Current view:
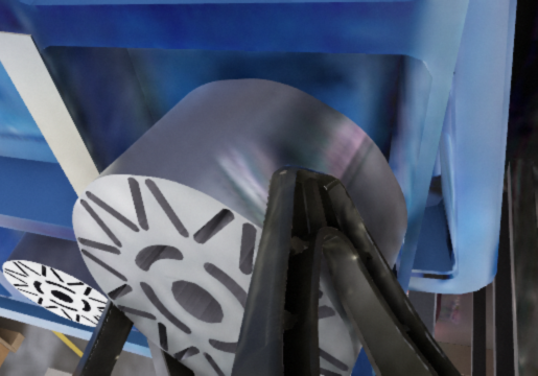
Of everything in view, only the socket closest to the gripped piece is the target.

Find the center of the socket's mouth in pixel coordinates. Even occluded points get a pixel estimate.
[234, 179]

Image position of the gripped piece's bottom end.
[270, 196]

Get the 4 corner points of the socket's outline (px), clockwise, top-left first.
[32, 44], [437, 54], [396, 287], [135, 239]

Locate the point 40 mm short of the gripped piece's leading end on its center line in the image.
[198, 300]

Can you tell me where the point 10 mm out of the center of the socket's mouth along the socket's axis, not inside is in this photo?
[225, 202]

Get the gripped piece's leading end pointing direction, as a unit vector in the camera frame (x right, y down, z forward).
[0.51, -0.60, 0.61]

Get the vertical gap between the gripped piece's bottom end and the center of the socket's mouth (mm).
13.1 mm

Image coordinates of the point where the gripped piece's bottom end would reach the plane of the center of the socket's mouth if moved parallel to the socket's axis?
[281, 163]

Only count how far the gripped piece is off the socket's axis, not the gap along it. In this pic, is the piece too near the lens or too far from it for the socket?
Too near

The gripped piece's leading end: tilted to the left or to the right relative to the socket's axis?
Right

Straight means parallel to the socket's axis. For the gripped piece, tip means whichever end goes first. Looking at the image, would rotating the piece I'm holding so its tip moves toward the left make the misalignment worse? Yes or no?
No

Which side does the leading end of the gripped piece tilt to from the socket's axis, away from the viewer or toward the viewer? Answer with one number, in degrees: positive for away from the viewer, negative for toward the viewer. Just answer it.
6

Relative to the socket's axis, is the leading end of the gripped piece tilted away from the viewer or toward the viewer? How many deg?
Away, 6°
